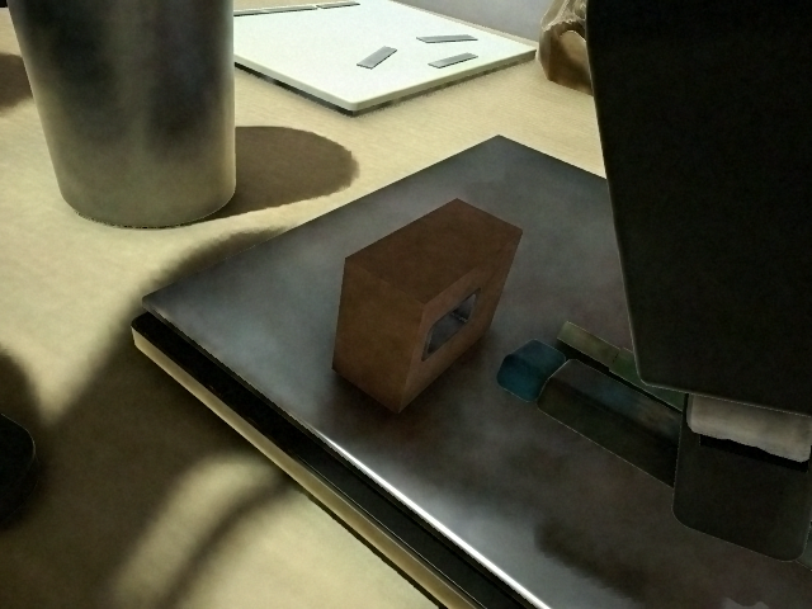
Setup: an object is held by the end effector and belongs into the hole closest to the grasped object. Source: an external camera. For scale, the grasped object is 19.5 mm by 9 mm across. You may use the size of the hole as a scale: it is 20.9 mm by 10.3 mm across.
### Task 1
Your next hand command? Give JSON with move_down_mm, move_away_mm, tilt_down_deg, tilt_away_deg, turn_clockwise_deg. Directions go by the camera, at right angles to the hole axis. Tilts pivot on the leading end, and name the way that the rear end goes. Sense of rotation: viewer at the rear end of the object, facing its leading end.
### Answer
{"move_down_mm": 0.1, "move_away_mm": -0.2, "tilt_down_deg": 1, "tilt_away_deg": 2, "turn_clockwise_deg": -16}
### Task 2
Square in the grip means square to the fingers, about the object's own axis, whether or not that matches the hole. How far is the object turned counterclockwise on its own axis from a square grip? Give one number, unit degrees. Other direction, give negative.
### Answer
-10
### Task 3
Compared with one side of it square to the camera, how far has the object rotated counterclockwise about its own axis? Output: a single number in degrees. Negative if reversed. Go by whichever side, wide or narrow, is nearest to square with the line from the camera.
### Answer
24
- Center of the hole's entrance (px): [452, 323]
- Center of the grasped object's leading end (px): [512, 357]
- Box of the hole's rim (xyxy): [426, 291, 477, 356]
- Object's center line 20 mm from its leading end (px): [587, 399]
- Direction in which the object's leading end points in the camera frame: [-0.79, -0.45, 0.41]
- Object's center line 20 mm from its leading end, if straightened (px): [586, 401]
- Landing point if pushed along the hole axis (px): [452, 323]
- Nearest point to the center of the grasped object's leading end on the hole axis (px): [511, 358]
